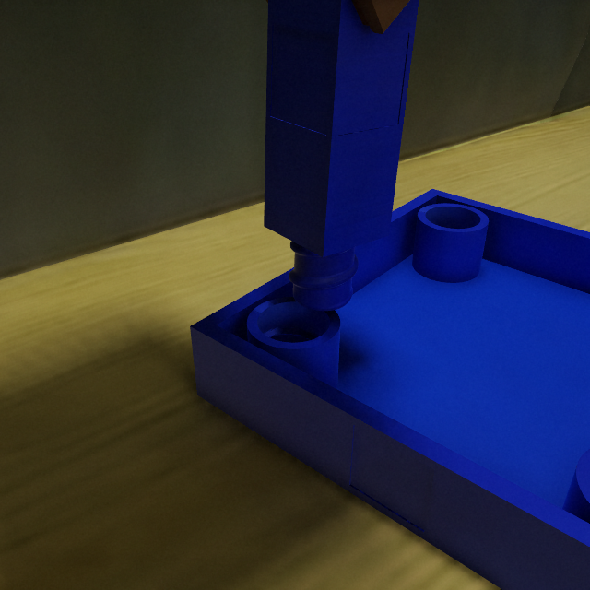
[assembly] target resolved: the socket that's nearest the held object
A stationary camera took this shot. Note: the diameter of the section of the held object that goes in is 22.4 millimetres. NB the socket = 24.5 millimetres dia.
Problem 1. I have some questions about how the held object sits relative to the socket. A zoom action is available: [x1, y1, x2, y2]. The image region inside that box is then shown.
[190, 50, 550, 410]
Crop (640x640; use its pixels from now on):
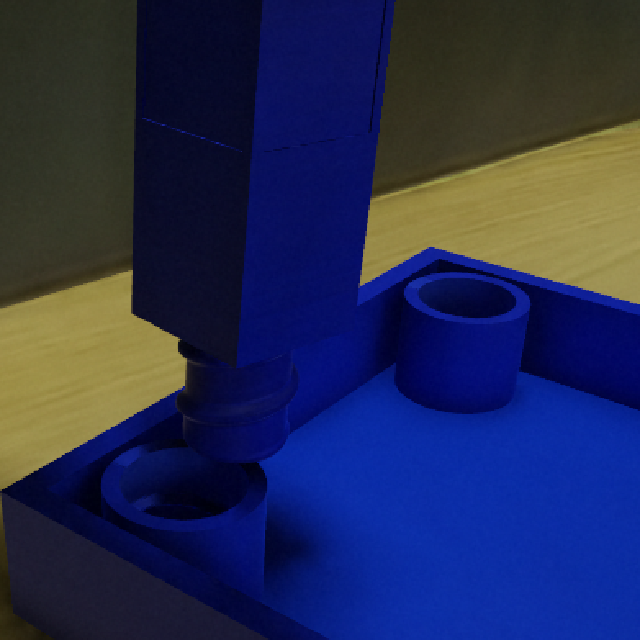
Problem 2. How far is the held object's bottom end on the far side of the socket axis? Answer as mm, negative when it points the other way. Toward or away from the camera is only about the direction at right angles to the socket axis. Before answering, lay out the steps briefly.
Bottom at (234, 439), socket at (184, 482)
Gap along the axis ≈ 2.9 mm
Pushed straight in, it lands at (234, 451)
Its miss has a component of 31.0 px to the far side
Scale that way ≈ 2.82 px/mm
Offset = 31.0 / 2.82 = 11.0 mm
So: 11.0
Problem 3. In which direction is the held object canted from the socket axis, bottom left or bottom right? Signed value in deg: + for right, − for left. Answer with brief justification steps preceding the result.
Bottom at (234, 439)
50 mm back along its center line: (252, 189)
If it were straight, that would be at (240, 193)
The difference has a component of 12.0 px right
At about 5.75 px/mm, that's 12.0 / 5.75 = 2.1 mm
Its upper end leans asin(2.1 / 50) = 2° that way, so its bottom points left
So: -2
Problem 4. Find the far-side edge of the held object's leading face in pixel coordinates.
(233, 414)
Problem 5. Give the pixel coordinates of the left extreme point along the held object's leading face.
(182, 436)
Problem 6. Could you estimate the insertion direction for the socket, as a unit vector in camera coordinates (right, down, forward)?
[0.00, 0.85, 0.52]
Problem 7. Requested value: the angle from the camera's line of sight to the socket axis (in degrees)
56°
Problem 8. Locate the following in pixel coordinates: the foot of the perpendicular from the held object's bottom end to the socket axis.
(184, 469)
